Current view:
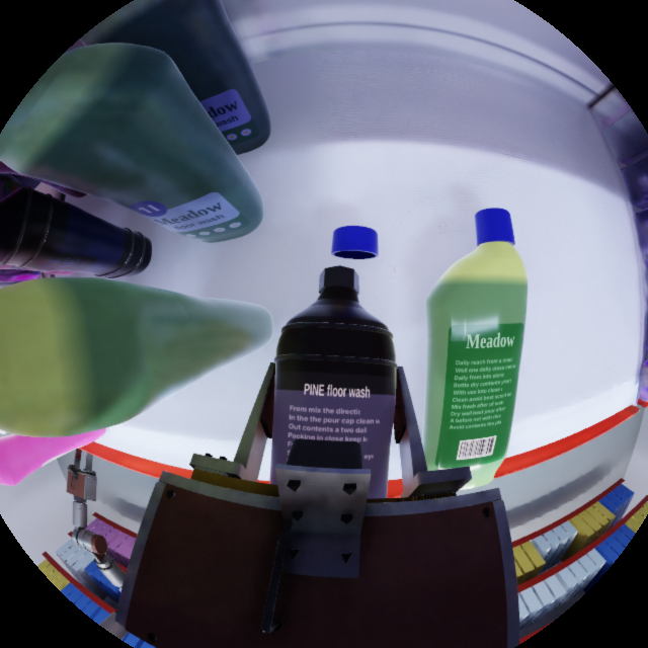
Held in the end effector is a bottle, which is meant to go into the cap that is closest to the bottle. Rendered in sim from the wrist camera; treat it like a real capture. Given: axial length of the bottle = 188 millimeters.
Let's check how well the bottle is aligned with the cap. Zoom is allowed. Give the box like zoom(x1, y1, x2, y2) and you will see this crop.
zoom(220, 190, 440, 410)
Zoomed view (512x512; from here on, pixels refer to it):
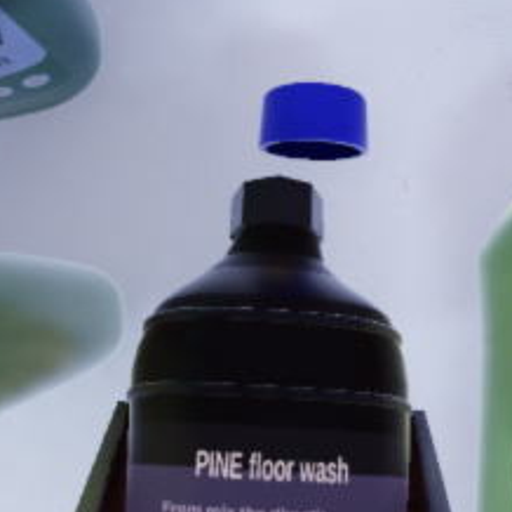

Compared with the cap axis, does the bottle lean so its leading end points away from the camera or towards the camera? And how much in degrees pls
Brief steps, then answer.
If it were straight, the bottle would be seen about 84° from end-on
It's seen about 61° from end-on
Its rear end leans 84 - 61 = 23° towards the camera, so its leading end points away from the camera
Final answer: away, 23 degrees

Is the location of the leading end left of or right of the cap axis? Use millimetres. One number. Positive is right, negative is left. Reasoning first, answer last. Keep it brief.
Leading end at (277, 198), cap at (313, 150)
Gap along the axis ≈ 14.3 mm
Pushed straight in, it lands at (279, 151)
Its miss has a component of 34.0 px left
Scale that way ≈ 3.35 px/mm
Offset = 34.0 / 3.35 = 10.1 mm
Final answer: -10.1

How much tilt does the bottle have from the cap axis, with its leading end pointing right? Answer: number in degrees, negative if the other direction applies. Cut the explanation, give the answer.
-1
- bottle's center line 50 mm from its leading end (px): (270, 362)
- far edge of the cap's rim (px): (311, 159)
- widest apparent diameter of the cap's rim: 96 px
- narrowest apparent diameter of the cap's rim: 18 px
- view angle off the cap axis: 79 degrees
